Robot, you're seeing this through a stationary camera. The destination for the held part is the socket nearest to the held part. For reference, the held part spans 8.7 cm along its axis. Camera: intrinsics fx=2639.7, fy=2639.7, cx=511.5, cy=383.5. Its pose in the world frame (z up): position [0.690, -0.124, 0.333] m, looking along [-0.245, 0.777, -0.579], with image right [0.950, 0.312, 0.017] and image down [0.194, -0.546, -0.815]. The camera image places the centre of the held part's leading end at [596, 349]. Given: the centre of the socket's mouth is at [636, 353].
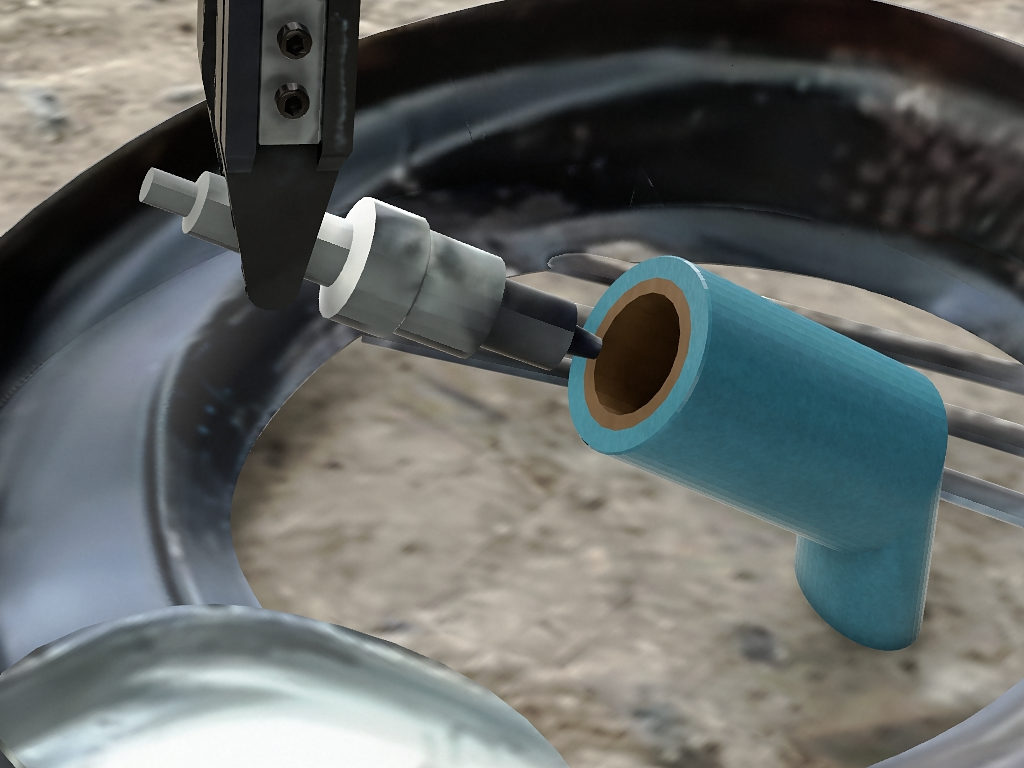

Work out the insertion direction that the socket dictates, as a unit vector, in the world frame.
[0.65, 0.50, -0.57]
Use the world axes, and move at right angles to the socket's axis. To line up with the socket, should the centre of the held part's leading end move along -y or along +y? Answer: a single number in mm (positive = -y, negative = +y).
1.1
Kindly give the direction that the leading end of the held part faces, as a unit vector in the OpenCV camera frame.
[0.86, 0.31, 0.40]
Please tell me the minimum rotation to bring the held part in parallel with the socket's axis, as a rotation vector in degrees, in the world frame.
[0, 8, 7]
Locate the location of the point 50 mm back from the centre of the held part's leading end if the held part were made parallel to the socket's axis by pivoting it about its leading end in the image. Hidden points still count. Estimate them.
[372, 249]
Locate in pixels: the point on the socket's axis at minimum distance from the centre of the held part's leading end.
[613, 343]
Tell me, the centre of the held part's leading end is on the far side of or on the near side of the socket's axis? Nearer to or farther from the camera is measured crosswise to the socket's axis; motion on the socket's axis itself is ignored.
Far side
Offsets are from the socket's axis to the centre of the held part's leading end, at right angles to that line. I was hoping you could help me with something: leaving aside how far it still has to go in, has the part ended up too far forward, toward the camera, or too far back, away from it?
back
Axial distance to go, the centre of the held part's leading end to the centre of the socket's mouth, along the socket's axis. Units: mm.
5.5 mm
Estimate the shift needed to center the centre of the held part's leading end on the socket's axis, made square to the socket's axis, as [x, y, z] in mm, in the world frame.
[3.2, -1.1, 2.7]
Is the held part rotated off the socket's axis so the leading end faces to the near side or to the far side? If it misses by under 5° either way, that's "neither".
Near side
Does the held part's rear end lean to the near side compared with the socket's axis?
No
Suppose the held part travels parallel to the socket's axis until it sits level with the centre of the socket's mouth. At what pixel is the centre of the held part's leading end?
[620, 359]
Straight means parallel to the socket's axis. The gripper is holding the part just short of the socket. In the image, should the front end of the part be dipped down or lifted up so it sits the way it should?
down
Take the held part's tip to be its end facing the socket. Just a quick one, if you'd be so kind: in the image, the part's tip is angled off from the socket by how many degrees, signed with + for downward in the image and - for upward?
-3°
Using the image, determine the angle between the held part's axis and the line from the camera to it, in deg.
65°
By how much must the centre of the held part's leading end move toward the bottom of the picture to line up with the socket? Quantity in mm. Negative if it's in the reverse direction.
-2.1
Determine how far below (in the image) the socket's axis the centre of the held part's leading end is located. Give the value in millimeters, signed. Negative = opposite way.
2.1
